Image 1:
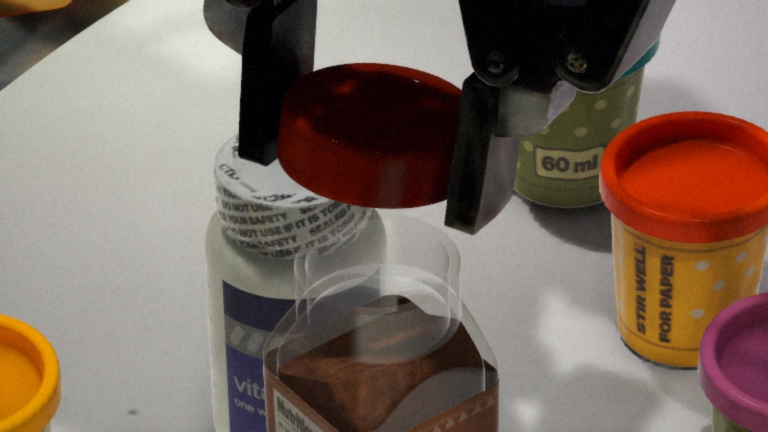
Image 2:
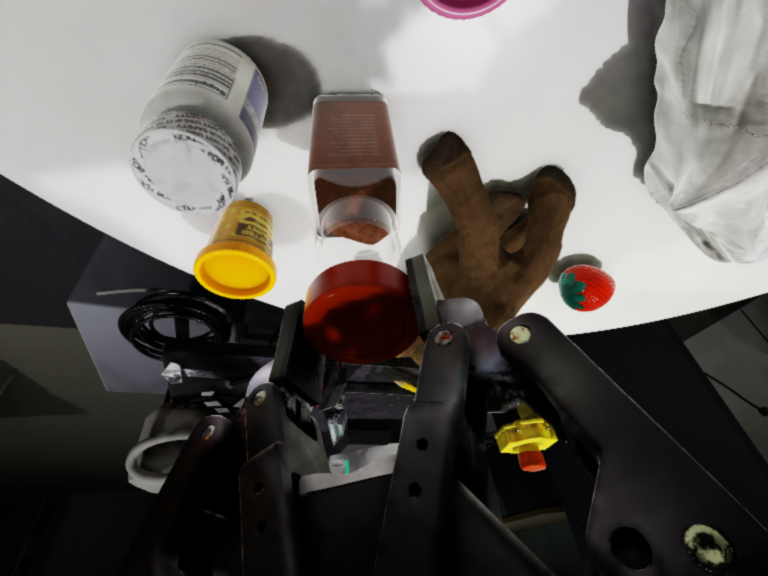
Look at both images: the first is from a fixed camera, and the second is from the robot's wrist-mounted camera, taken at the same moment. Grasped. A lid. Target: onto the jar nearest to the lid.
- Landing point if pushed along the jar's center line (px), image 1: (379, 262)
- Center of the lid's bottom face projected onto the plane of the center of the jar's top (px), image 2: (359, 251)
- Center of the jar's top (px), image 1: (377, 261)
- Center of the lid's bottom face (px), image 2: (362, 303)
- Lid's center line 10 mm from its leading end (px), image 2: (363, 322)
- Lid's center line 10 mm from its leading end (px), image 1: (380, 121)
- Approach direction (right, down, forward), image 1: [0.02, 0.80, 0.60]
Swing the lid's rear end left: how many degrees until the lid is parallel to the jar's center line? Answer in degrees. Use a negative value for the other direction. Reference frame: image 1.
+6.7
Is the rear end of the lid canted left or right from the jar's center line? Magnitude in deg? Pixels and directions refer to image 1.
6.7 degrees right
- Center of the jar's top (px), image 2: (358, 251)
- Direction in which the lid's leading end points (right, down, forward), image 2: [-0.06, -0.67, 0.74]
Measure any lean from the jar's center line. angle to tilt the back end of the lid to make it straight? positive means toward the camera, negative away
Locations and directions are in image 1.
+7.1°
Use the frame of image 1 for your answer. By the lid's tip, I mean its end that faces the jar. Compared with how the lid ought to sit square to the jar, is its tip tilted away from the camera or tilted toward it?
Toward it
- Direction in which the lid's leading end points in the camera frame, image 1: [-0.09, 0.87, 0.49]
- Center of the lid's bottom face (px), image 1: (376, 160)
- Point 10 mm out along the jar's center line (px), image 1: (376, 226)
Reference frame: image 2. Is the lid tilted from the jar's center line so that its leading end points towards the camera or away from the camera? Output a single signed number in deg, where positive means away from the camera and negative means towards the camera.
+9.6
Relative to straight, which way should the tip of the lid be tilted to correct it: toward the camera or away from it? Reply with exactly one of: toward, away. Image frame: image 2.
toward
